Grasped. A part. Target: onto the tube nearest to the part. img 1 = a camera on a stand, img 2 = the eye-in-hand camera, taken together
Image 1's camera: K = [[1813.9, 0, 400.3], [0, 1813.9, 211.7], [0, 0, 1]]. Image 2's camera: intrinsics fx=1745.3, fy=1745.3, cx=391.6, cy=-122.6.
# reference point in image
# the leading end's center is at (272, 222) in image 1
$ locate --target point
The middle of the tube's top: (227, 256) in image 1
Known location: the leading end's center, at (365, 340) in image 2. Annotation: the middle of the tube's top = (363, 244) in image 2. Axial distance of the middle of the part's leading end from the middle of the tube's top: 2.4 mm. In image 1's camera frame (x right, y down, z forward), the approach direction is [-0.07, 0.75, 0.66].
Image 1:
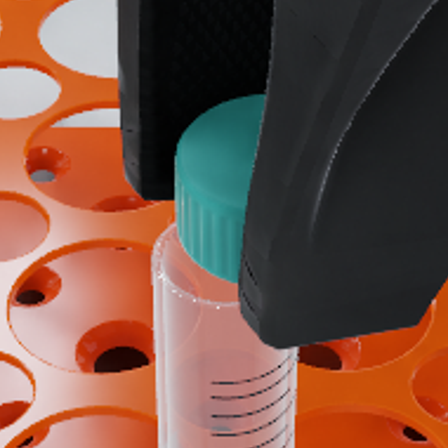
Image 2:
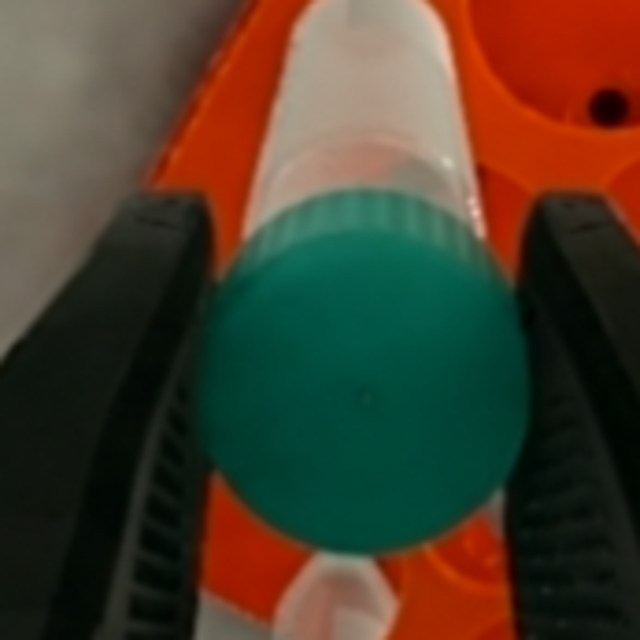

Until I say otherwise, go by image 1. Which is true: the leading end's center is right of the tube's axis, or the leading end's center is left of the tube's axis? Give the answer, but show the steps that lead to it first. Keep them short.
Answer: Leading end at (272, 222), tube at (227, 256)
Gap along the axis ≈ 2.4 mm
Pushed straight on, it lands at (272, 238)
Its miss has a component of 44.5 px right
Scale that way ≈ 8.9 px/mm
Offset = 44.5 / 8.9 = 5.0 mm
So: right
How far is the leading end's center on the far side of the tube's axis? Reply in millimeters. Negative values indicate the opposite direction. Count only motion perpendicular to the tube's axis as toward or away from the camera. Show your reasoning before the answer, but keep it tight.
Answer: Image 1: leading end at (272, 222), tube at (227, 256)
Image 2: leading end at (365, 340), tube at (363, 244)
Let g be the gap along the axis, d the offset away from image 1's camera, and s the offset to the right in image 1
s ≈ 5.0 mm
In image 1 it looks 3.9 mm out along the axis: 0.73 g + 0.68 d - 0.01 s = 3.9
In image 2 it looks 0.3 mm across the axis (right is positive): 0.87 d - 0.49 s = 0.3
Solving: g = 2.5 mm, d = 3.2 mm
So: 3.2
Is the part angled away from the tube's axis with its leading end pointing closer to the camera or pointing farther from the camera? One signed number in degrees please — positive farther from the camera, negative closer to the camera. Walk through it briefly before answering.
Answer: Leading end at (272, 222)
10 mm back along its center line: (271, 155)
If it were straight, that would be at (274, 154)
The difference has a component of 1.2 px closer to the camera
At about 5.86 px/mm, that's 1.2 / 5.86 = 0.2 mm
Its rear end leans asin(0.2 / 10) = 1° that way, so its leading end points farther from the camera
So: 1
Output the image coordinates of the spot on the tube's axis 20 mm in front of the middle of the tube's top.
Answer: (228, 116)
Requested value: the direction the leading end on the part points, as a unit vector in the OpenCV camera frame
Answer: [-0.04, 0.74, 0.68]
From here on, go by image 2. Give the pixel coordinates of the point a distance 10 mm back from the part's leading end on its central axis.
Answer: (363, 395)
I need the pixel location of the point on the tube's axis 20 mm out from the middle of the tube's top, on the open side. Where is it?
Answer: (359, 357)
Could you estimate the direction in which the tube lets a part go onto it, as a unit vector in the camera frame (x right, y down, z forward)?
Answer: [0.00, -0.11, 0.99]
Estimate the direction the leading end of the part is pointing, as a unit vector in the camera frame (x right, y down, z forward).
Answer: [-0.01, -0.07, 1.00]
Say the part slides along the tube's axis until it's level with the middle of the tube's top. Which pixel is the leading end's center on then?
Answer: (365, 327)
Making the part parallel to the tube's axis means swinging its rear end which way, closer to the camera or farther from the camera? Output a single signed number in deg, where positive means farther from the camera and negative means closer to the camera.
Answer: 2
